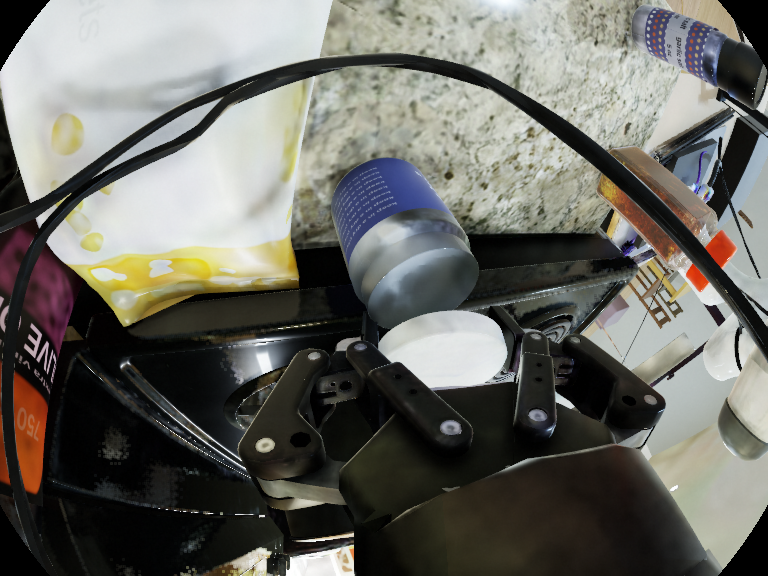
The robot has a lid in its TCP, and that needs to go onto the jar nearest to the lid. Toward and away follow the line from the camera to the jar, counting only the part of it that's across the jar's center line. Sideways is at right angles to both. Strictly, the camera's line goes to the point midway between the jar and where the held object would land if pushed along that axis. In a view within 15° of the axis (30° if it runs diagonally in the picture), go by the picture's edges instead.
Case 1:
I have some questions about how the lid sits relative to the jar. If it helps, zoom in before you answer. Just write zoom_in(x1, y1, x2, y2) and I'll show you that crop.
zoom_in(330, 180, 560, 410)
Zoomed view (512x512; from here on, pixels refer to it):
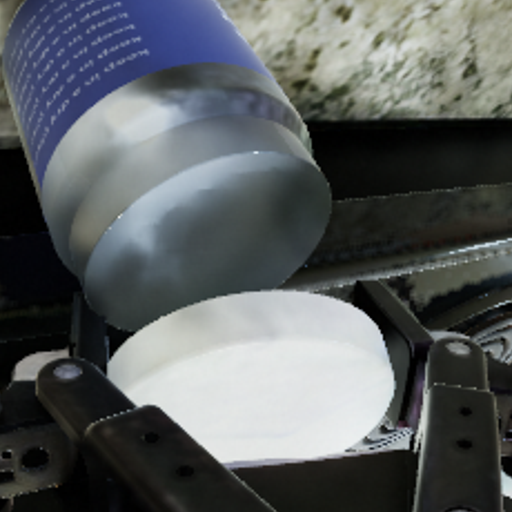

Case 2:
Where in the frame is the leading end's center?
(245, 383)

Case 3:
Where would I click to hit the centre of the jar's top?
(214, 255)

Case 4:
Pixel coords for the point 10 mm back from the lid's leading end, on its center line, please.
(251, 421)

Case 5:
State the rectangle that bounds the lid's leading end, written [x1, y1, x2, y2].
[100, 289, 383, 449]

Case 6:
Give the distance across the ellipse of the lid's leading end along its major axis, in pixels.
286 px

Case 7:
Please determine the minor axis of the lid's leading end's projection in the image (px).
153 px

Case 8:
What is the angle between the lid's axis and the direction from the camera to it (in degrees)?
59°

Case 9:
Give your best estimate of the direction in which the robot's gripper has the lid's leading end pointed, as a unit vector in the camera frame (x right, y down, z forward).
[-0.04, -0.71, 0.70]

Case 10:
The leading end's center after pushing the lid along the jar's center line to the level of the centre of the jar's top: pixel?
(212, 311)

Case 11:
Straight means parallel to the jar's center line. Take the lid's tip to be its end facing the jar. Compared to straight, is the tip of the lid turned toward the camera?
No

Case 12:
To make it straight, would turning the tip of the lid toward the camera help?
Yes

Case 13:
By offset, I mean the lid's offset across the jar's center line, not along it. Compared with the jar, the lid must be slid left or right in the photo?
Right

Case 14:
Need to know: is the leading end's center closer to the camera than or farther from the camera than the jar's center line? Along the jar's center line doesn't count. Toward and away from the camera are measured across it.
farther

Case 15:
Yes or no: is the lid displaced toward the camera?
No

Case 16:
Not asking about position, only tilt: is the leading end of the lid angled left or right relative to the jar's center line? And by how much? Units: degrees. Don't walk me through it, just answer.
right, 12°

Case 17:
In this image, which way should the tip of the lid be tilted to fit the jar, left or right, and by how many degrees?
Left, 12 degrees

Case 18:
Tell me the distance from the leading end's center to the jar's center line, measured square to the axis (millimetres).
23.1 mm
